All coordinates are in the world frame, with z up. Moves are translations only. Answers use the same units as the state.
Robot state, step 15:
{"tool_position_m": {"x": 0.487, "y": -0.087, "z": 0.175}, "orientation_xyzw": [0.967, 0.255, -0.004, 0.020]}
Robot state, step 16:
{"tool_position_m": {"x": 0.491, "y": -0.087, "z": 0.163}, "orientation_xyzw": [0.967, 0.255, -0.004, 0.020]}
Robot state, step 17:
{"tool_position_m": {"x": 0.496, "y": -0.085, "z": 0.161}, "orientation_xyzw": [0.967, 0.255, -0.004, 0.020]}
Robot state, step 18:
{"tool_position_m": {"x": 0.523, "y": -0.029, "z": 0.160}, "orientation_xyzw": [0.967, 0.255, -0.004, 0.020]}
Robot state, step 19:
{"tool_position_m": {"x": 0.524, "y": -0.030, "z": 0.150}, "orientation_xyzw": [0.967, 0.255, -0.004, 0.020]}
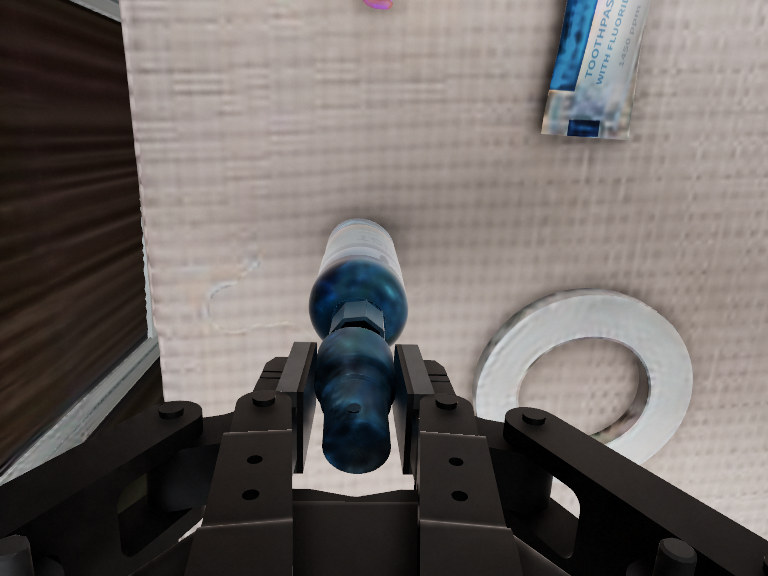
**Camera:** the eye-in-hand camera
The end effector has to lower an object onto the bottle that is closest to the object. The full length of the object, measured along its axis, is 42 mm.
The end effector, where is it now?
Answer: {"x": 0.524, "y": -0.030, "z": 0.150}
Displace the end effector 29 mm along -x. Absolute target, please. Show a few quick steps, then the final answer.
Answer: Now at {"x": 0.524, "y": -0.030, "z": 0.150}
Move by {"x": -0.029, "y": 0.000, "z": 0.000}
x: 0.524 - 0.029 = 0.495
y: -0.030 + 0.000 = -0.030
z: 0.150 + 0.000 = 0.150
Answer: {"x": 0.495, "y": -0.030, "z": 0.150}
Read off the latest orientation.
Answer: [0.967, 0.255, -0.004, 0.020]
